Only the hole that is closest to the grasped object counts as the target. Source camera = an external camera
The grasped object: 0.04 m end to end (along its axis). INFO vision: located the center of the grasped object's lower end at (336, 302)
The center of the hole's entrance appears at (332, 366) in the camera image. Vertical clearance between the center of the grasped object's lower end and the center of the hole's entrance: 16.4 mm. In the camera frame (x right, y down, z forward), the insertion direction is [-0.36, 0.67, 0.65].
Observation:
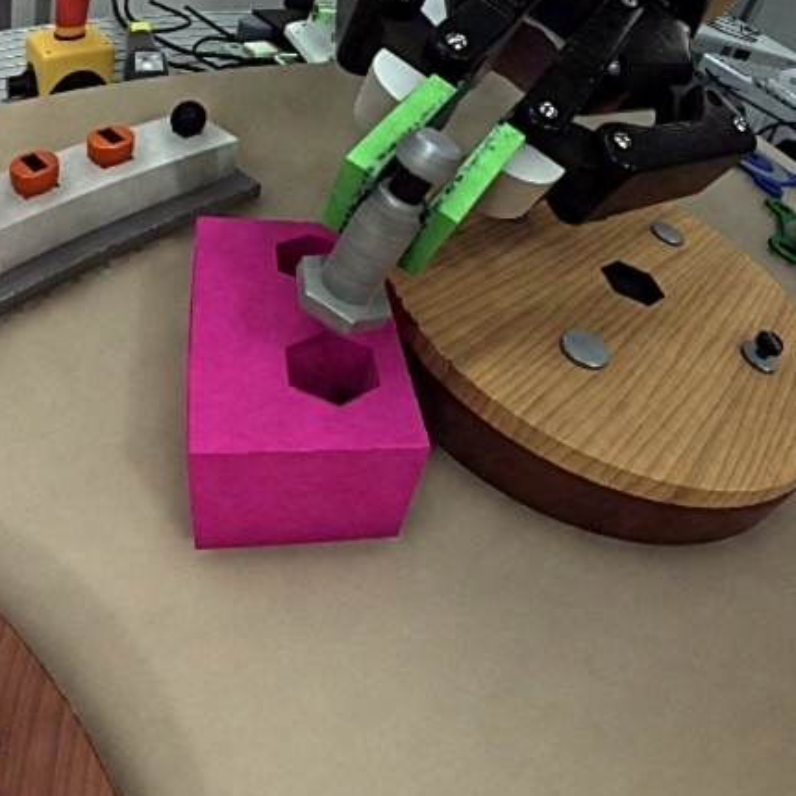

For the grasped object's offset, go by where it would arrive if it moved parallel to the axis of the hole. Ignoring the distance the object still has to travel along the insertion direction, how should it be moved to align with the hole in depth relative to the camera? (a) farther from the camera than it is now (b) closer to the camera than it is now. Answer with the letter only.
b
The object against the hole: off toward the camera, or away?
away
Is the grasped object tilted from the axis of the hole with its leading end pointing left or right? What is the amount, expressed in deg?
Left, 16°
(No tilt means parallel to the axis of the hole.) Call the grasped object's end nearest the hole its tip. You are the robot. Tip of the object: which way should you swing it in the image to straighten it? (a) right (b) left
a
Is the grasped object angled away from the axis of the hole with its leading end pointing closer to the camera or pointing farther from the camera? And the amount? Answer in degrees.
Closer, 2°
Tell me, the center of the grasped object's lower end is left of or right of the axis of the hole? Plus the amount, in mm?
Left, 1.7 mm
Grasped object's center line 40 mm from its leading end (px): (439, 141)
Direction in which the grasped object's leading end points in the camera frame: [-0.59, 0.63, 0.51]
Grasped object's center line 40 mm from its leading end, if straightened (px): (380, 122)
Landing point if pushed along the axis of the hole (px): (325, 360)
